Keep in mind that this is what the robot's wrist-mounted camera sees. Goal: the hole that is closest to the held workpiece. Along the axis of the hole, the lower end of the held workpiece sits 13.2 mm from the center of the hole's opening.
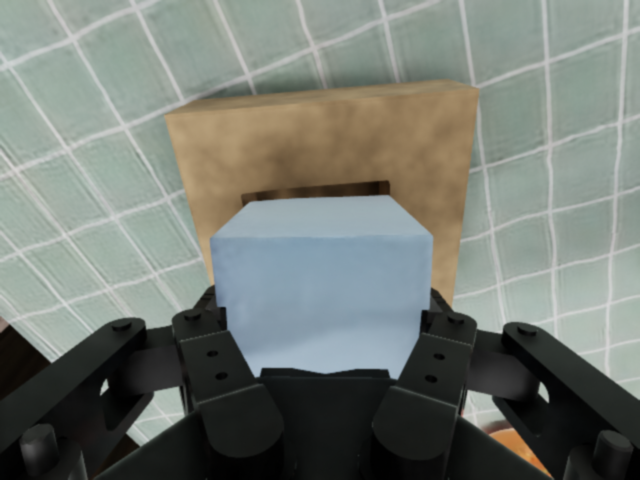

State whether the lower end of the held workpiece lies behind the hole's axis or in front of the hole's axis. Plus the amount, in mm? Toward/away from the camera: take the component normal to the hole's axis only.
0 mm
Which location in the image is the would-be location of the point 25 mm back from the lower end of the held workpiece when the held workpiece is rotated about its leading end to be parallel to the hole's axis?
[321, 296]
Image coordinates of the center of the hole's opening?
[320, 252]
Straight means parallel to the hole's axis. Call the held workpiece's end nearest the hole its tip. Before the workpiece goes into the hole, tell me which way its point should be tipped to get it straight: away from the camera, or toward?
Toward
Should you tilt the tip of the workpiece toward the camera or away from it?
toward
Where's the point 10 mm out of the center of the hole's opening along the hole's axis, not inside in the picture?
[321, 262]
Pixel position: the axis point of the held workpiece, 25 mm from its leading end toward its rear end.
[321, 285]
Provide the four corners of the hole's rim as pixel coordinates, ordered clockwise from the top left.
[240, 191], [390, 180], [388, 303], [263, 311]
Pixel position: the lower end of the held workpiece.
[321, 266]
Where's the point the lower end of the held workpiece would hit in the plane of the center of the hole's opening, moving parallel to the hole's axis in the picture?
[320, 253]
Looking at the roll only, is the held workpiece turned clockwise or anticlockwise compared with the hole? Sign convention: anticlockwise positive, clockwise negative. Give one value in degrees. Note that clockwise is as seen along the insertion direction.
-3
